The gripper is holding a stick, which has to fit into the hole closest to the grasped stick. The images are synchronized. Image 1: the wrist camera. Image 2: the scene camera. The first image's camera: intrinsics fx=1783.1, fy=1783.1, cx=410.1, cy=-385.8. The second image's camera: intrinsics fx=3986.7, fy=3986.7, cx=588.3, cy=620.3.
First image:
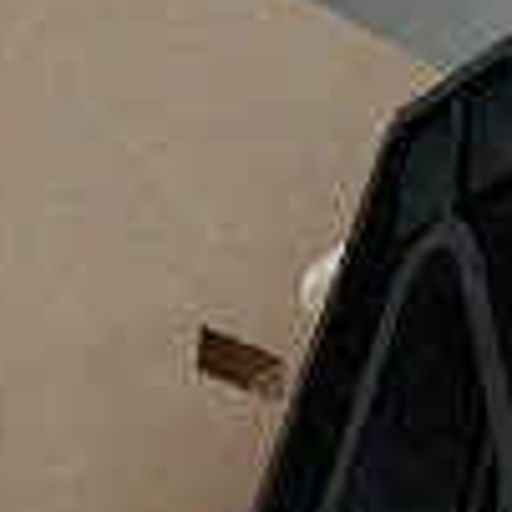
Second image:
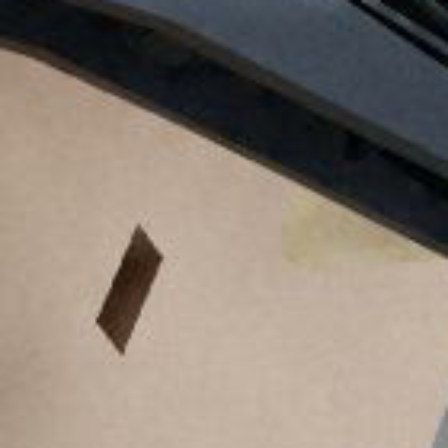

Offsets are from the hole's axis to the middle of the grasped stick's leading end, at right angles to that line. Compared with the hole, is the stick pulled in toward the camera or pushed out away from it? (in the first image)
Pulled in
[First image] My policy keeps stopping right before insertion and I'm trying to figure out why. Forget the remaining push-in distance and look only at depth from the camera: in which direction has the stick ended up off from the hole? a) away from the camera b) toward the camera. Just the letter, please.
b
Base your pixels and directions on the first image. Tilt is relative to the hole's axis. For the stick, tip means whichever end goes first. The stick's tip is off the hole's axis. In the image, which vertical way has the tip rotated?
Down
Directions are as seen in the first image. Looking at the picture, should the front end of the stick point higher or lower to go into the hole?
higher
